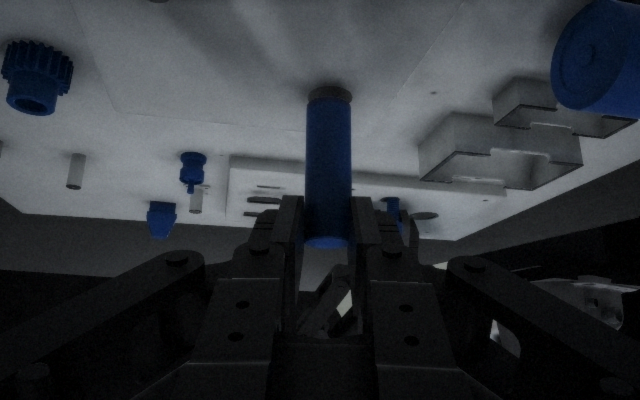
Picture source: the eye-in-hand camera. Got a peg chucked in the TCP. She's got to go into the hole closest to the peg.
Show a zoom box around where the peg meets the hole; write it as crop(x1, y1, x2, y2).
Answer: crop(140, 30, 400, 290)
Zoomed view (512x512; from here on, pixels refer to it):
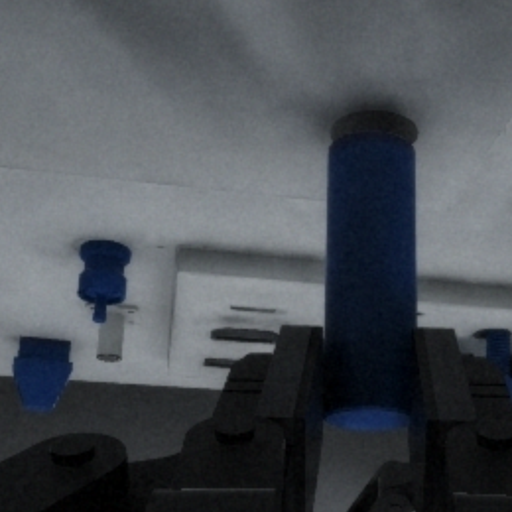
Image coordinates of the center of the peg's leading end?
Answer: [371, 151]
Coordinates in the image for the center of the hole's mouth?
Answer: [374, 134]
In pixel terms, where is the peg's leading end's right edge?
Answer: [415, 151]
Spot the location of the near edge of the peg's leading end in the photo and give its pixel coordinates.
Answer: [371, 128]
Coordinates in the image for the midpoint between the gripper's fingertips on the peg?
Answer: [366, 397]
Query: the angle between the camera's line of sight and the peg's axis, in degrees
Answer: 61 degrees
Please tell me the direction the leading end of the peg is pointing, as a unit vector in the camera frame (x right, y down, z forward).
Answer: [0.02, -0.95, 0.30]
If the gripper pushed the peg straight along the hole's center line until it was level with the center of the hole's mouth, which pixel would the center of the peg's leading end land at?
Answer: [371, 118]
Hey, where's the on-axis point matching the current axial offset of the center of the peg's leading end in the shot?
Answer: [374, 166]
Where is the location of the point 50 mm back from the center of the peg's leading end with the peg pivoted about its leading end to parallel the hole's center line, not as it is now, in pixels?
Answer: [369, 419]
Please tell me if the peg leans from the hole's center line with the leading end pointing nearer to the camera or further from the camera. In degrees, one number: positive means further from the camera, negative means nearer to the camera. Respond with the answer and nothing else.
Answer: 0
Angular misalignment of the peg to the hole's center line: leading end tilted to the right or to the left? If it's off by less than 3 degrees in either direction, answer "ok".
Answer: ok
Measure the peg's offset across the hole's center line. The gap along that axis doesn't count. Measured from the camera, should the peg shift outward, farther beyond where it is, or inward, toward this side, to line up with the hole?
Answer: Outward
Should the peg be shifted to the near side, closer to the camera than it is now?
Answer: No
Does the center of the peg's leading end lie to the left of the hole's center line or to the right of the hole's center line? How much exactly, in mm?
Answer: Left, 0.5 mm
